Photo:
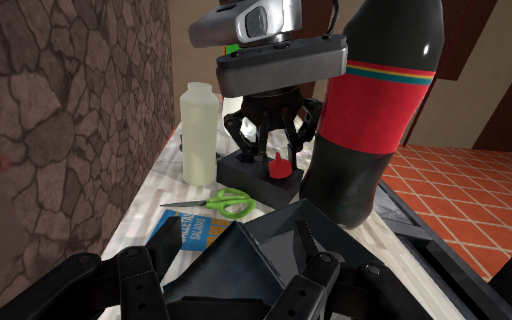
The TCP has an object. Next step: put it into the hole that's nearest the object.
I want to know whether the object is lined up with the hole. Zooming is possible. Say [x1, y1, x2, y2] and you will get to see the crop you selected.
[250, 120, 350, 220]
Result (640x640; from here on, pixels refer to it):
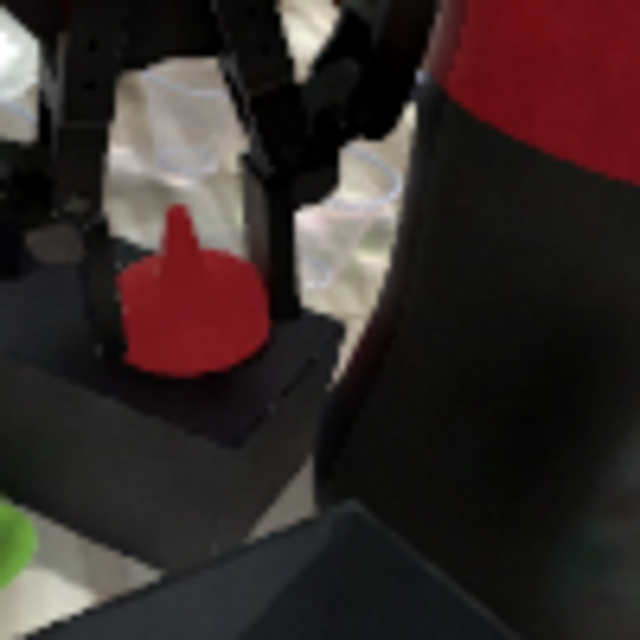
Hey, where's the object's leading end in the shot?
(189,328)
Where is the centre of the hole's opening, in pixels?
(189,324)
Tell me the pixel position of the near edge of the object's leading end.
(182,375)
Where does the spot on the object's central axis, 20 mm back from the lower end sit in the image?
(182,259)
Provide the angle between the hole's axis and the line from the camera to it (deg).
60
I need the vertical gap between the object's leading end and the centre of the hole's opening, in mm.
6.4
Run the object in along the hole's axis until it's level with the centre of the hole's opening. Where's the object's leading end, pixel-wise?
(185,350)
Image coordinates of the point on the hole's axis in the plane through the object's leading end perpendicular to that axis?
(193,302)
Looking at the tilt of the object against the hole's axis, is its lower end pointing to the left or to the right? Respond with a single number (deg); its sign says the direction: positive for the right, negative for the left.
14
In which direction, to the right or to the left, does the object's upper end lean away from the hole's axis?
Left
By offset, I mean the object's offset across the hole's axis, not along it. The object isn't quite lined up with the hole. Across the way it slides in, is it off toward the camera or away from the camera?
toward
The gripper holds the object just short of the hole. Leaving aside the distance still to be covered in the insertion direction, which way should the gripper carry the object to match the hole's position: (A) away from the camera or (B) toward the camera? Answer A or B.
A
